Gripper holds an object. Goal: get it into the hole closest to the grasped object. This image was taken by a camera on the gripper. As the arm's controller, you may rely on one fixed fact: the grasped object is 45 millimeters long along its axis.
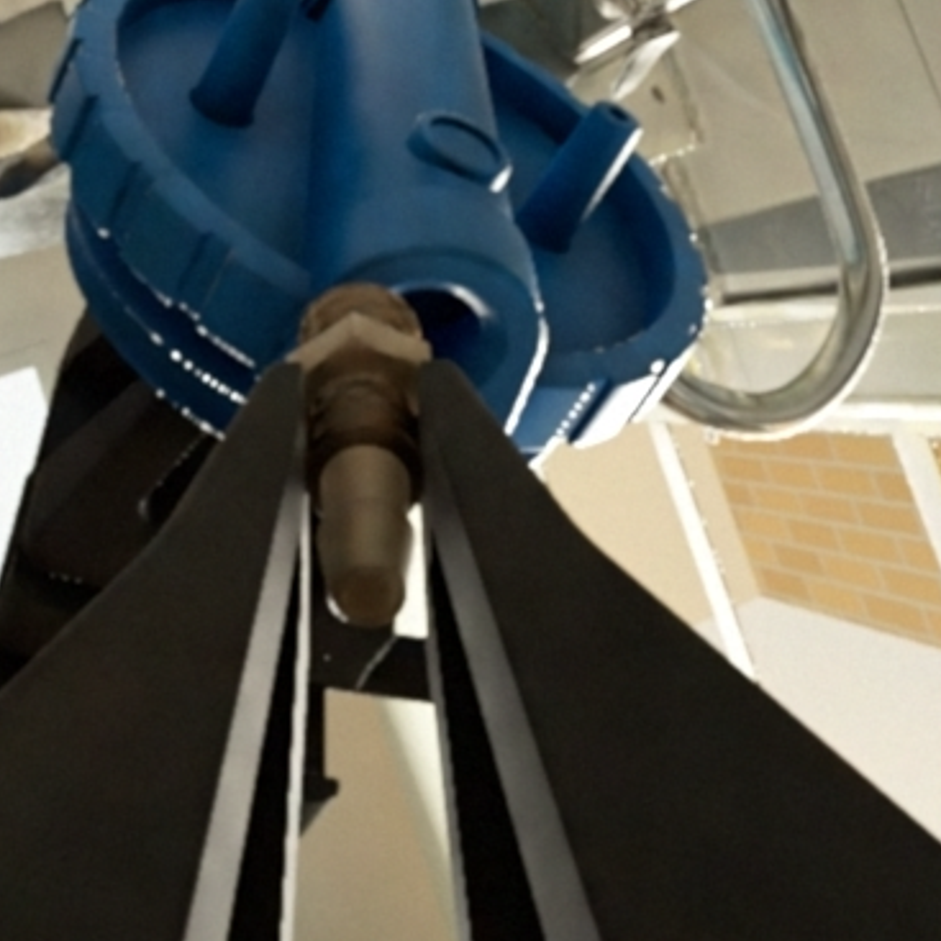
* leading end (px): (359, 335)
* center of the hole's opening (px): (426, 343)
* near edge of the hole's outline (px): (425, 286)
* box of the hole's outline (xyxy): [354, 286, 499, 397]
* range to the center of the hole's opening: 14.8 cm
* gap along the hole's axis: 8.1 mm
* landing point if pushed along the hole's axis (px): (359, 290)
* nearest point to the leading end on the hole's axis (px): (430, 390)
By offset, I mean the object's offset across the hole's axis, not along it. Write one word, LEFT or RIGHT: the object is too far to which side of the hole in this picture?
LEFT
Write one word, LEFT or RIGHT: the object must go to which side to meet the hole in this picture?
RIGHT
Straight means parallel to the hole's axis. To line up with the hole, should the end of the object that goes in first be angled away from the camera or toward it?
toward
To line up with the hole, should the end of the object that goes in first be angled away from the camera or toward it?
toward
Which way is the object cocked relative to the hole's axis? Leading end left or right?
left
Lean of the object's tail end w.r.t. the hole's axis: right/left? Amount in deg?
1.5 degrees right
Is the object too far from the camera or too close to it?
Too close to the camera, by 8.4 mm.
